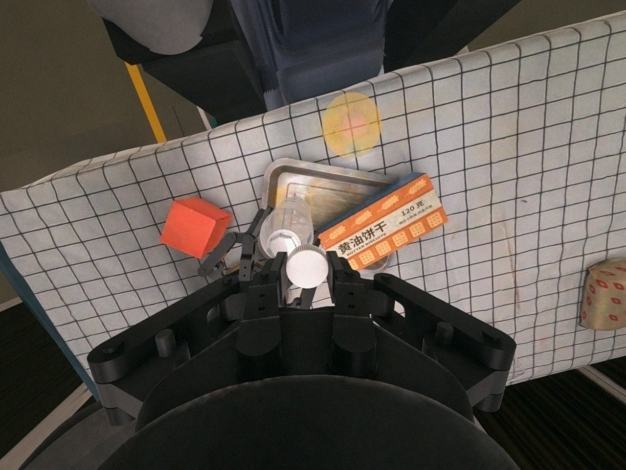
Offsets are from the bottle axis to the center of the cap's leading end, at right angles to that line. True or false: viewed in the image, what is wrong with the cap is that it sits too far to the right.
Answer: True
